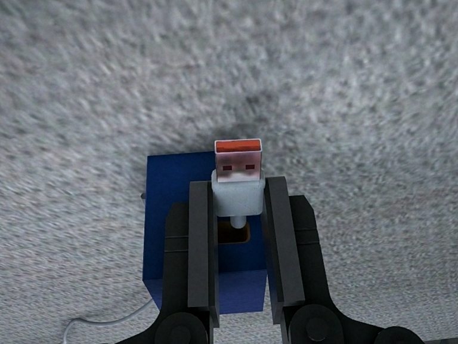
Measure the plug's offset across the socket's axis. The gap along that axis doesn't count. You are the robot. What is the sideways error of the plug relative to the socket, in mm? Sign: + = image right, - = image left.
+4.8 mm
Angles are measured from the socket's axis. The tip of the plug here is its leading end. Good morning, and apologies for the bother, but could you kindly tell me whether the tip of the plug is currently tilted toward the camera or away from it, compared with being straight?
Toward
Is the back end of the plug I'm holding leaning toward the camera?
No.
